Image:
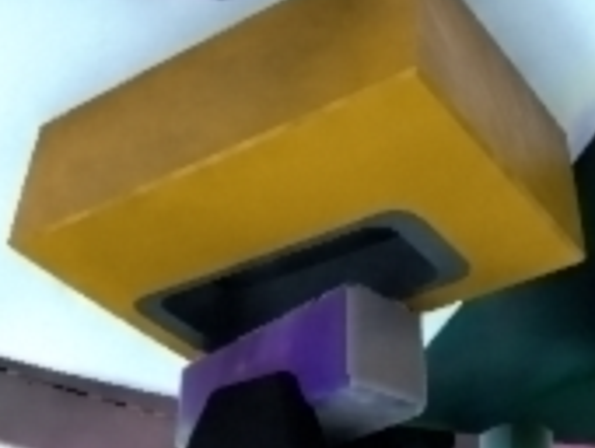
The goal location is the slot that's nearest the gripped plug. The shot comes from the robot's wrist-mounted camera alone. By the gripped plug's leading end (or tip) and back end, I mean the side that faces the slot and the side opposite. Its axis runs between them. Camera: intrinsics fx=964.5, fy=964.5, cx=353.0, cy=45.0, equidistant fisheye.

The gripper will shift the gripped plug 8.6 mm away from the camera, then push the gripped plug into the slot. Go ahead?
No. That move goes the wrong way. Swing the gripped plug's back end 2.8° left, pivoting on its leading end. Roll it 11.3° clockwise, as seen from its back end. Shift the gripped plug 8.6 mm toward the camera. Then slide it straight in.
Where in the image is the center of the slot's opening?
[294, 292]
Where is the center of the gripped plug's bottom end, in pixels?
[294, 336]
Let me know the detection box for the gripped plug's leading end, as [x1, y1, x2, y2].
[178, 271, 424, 386]
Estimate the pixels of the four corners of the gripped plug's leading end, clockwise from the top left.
[178, 360], [351, 271], [424, 306], [249, 386]
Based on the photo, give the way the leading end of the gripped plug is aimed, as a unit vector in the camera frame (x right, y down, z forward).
[-0.03, -0.72, 0.69]
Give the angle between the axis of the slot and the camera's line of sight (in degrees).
59.3°
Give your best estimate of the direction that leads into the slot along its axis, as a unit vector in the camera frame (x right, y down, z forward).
[0.02, -0.70, 0.71]
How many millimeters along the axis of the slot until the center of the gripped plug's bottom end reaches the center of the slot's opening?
2.3 mm
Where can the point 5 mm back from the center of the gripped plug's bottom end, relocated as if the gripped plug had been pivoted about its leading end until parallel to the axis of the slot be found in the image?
[292, 367]
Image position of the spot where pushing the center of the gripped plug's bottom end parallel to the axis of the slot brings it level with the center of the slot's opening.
[295, 322]
